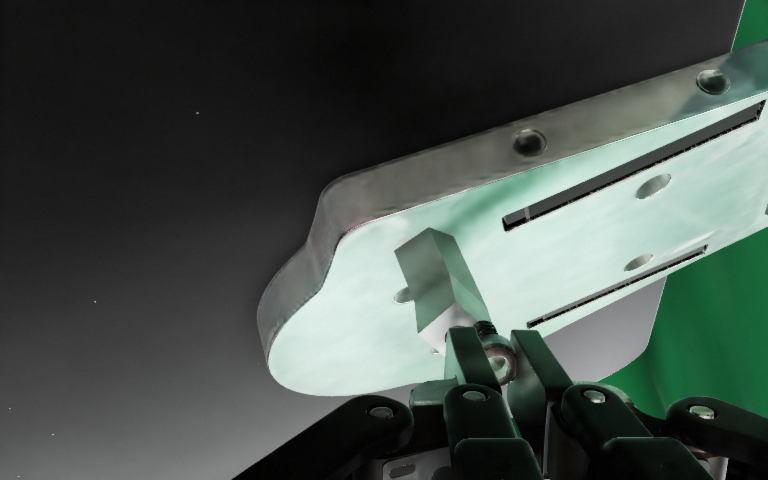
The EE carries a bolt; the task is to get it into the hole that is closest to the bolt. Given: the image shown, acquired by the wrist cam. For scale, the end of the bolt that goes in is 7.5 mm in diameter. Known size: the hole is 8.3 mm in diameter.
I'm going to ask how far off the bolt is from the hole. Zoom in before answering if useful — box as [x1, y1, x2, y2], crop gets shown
[440, 280, 580, 420]
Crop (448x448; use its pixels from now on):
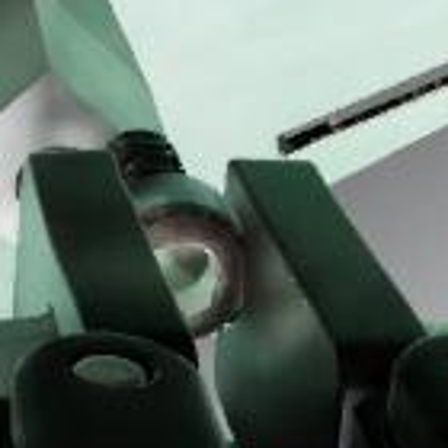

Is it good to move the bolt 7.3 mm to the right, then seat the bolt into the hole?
No. That move goes the wrong way. Tilt the bolt's tail end 10° away from the viewer, pivoting on its leading end. Shift the bolt 7.3 mm to the left. Then guide it straight in.

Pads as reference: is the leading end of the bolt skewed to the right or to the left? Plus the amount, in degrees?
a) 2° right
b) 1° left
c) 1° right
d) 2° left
a
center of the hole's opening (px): [59, 185]
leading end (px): [139, 168]
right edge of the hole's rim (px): [104, 174]
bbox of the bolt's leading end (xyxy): [97, 129, 180, 207]
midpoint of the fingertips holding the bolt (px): [156, 263]
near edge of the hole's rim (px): [49, 146]

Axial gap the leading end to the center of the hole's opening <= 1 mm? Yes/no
yes
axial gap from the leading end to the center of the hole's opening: 0.8 mm
